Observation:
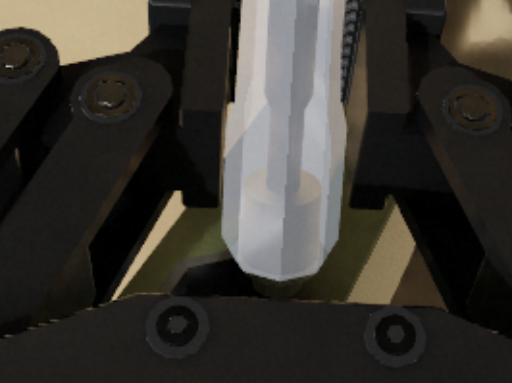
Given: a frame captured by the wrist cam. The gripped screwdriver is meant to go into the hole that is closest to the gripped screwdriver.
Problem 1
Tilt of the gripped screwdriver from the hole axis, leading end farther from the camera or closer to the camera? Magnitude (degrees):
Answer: 7.8 degrees closer

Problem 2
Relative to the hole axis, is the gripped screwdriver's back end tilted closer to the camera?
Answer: No

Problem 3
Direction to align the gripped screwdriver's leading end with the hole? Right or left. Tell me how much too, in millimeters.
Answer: 5.5 mm left

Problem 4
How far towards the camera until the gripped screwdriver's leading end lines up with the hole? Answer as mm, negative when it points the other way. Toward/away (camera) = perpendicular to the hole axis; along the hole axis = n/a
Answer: 2.5

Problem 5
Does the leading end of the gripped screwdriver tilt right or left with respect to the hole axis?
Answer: Right

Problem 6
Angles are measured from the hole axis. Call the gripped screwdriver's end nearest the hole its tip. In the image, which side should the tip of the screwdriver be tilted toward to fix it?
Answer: Left
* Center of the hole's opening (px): (229, 302)
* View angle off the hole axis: 45.8 degrees
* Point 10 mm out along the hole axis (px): (236, 237)
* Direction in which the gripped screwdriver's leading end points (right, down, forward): [-0.06, 0.94, 0.32]
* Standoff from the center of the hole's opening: 0.9 mm
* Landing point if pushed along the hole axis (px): (276, 292)
